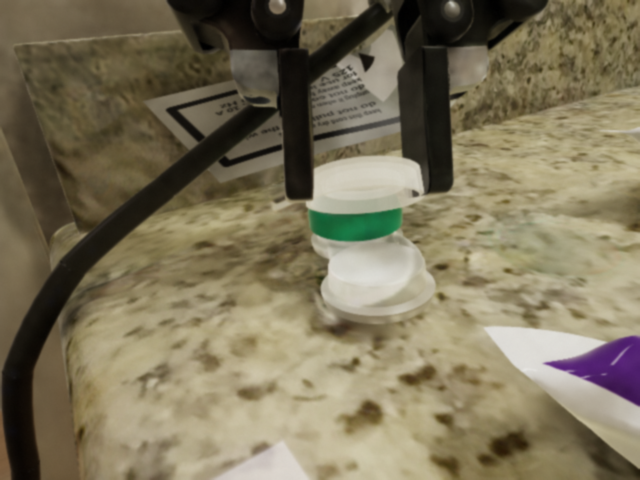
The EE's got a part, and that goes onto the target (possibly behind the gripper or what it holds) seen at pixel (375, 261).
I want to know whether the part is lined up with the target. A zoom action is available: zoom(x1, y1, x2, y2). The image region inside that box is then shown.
zoom(260, 140, 480, 360)
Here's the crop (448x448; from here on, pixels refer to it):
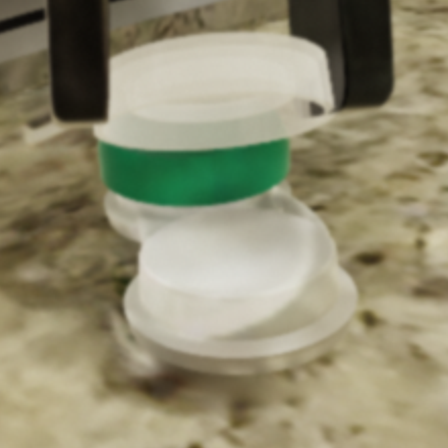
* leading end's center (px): [213, 126]
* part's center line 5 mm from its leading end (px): [210, 90]
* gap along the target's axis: 17 mm
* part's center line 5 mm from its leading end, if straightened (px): [211, 90]
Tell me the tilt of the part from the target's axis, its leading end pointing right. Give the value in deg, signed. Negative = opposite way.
2
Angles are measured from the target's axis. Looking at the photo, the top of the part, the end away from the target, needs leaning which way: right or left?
right
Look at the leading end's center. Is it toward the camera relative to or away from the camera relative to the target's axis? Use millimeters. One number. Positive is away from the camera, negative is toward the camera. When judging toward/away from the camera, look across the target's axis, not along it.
3
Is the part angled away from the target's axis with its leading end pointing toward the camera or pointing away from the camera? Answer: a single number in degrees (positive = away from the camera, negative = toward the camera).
-34
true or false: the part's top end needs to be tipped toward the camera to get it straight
true
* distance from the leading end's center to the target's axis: 4 mm
